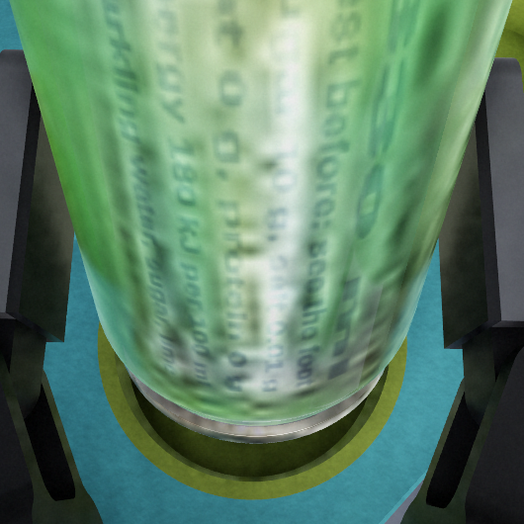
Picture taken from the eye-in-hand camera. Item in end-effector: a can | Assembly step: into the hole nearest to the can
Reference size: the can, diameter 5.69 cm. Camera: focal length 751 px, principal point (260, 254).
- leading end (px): (255, 315)
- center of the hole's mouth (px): (252, 337)
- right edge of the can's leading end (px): (392, 315)
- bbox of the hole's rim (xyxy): [114, 205, 390, 481]
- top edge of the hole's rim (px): (253, 205)
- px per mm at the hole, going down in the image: 4.7
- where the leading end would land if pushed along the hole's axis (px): (254, 326)
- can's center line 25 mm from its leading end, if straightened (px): (257, 290)
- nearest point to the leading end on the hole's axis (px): (253, 327)
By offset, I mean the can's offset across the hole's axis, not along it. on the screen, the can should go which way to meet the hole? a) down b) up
a
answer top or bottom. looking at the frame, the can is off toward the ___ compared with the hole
top
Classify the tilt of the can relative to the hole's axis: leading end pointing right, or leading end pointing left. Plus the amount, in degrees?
0 degrees
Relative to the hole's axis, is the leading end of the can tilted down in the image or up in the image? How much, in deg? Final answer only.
down, 25 degrees
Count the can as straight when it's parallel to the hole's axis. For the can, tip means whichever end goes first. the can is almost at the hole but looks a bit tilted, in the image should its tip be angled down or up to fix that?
its tip should be angled up.
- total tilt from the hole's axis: 25 degrees
